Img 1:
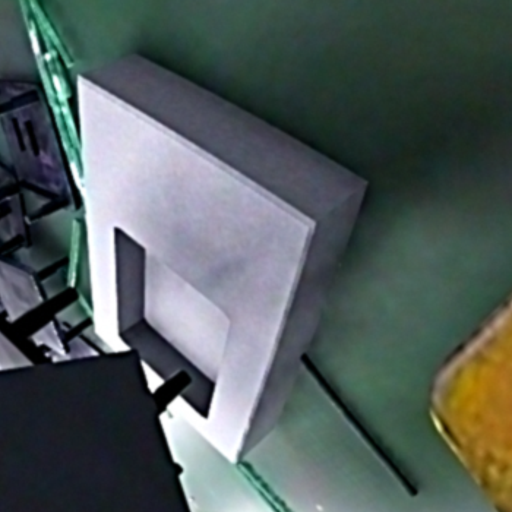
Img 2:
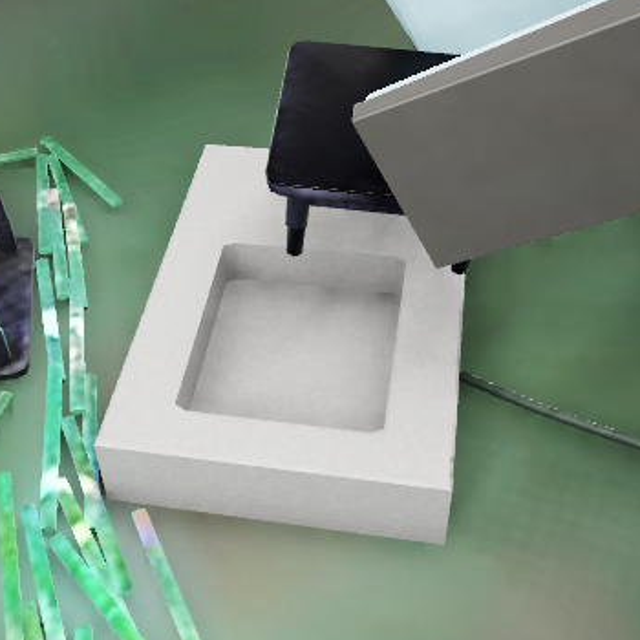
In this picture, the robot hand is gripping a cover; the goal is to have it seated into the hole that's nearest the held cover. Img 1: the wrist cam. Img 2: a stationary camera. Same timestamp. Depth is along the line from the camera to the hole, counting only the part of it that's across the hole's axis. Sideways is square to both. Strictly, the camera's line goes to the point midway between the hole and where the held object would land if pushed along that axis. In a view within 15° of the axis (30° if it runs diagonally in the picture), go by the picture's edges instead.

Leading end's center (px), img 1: [130, 386]
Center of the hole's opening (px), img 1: [163, 329]
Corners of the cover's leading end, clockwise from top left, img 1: [68, 282], [191, 375], [184, 473], [88, 393]
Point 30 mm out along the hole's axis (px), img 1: [68, 395]
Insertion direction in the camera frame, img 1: [0.76, -0.45, 0.47]
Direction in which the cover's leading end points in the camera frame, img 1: [0.70, -0.49, 0.51]
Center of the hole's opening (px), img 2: [296, 328]
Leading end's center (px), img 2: [381, 193]
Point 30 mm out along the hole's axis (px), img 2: [293, 207]
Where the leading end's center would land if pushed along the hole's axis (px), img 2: [377, 283]
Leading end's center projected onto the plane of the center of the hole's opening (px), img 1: [208, 328]

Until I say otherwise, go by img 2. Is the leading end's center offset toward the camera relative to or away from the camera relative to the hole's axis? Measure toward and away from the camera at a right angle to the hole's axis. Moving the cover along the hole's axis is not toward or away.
Away

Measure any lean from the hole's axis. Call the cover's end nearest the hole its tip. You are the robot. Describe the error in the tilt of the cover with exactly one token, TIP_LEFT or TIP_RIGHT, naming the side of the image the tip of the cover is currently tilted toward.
TIP_LEFT

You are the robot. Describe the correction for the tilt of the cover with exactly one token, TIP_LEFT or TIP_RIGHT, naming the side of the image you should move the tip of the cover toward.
TIP_RIGHT

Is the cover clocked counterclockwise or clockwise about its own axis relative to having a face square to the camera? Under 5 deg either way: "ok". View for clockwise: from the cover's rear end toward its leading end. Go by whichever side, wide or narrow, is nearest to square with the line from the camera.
ok

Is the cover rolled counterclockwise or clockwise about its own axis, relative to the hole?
Counterclockwise

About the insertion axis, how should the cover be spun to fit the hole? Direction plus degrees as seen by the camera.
CW 3°

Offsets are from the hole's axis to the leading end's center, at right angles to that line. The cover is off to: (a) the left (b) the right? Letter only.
b

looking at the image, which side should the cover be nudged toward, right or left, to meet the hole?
left

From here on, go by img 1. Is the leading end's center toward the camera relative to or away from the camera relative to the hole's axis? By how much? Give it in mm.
Toward, 19 mm

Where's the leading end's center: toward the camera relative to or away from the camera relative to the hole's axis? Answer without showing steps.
Toward
